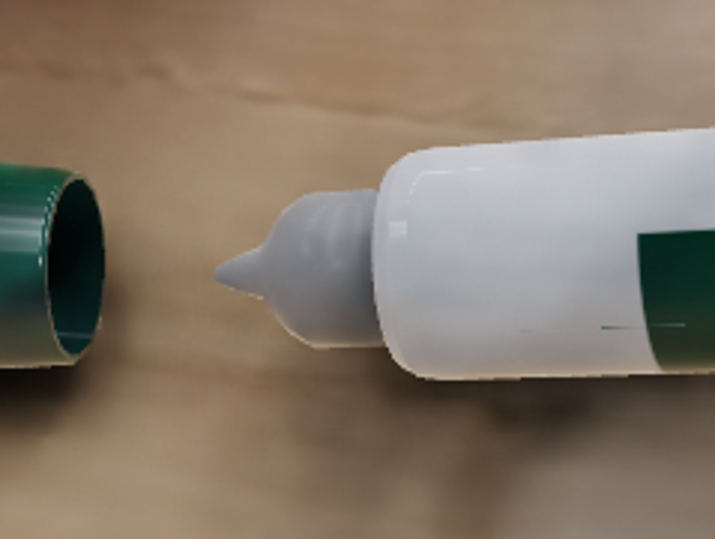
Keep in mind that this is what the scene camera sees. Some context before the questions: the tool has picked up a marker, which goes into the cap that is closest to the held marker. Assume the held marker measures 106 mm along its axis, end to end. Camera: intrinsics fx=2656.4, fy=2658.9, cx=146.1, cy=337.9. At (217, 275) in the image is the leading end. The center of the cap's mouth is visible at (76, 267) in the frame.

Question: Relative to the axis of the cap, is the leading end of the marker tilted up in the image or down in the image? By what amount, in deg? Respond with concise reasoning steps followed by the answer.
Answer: Leading end at (217, 275)
30 mm back along its center line: (600, 256)
If it were straight, that would be at (607, 284)
The difference has a component of 28.5 px up in the image
At about 13.59 px/mm, that's 28.5 / 13.59 = 2.1 mm
Its rear end leans asin(2.1 / 30) = 4° that way, so its leading end points down in the image
Answer: down, 4°
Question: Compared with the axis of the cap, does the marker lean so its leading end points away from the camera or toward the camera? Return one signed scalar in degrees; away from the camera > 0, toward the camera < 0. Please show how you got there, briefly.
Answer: If it were straight, the marker would be seen about 74° from end-on
It's seen about 69° from end-on
Its rear end leans 74 - 69 = 5° toward the camera, so its leading end points away from the camera
Answer: 5
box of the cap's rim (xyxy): [47, 178, 103, 355]
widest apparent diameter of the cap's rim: 176 px
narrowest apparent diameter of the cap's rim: 56 px
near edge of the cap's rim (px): (47, 266)
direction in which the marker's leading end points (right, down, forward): [-0.92, 0.04, 0.38]
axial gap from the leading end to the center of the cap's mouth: 11.6 mm
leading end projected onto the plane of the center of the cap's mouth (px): (75, 271)
